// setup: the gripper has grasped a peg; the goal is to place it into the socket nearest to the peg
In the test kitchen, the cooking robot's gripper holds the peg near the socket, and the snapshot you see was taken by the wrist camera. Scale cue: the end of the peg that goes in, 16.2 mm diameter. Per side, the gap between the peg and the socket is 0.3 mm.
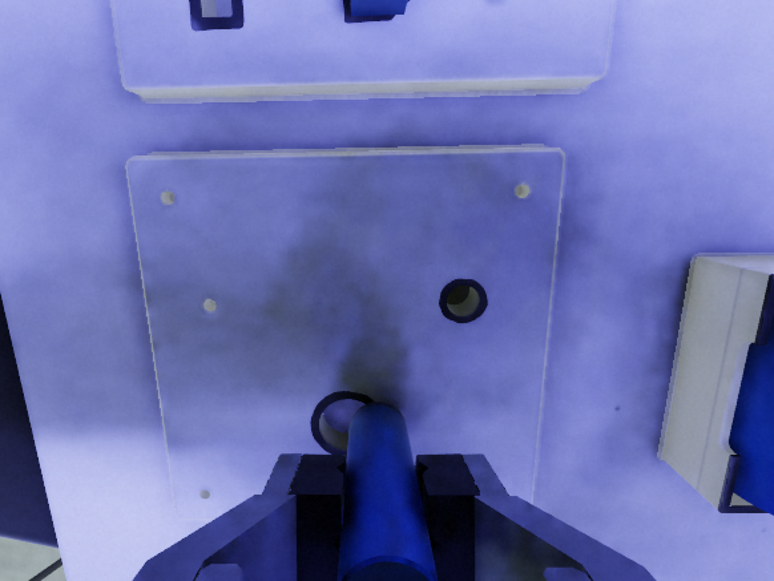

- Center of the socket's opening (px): (348, 425)
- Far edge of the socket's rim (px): (348, 451)
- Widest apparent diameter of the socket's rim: 59 px
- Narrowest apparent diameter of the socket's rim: 51 px
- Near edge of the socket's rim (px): (348, 399)
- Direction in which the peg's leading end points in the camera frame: [0.03, -0.10, 0.99]
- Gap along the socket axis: 2.8 mm
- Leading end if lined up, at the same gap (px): (347, 431)
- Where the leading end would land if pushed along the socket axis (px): (377, 422)
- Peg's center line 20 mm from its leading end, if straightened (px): (381, 484)
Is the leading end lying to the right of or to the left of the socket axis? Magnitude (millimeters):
8.5 mm right
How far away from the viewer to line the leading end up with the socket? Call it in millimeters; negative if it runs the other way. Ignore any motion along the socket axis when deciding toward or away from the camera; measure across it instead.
1.2
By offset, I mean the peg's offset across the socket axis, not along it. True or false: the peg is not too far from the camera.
True
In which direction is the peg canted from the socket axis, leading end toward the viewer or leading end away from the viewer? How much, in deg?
6° away
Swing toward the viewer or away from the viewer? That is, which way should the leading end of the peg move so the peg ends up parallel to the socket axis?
Toward
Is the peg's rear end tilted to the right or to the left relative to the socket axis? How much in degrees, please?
1° left
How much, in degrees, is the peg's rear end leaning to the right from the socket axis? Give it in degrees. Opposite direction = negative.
-1
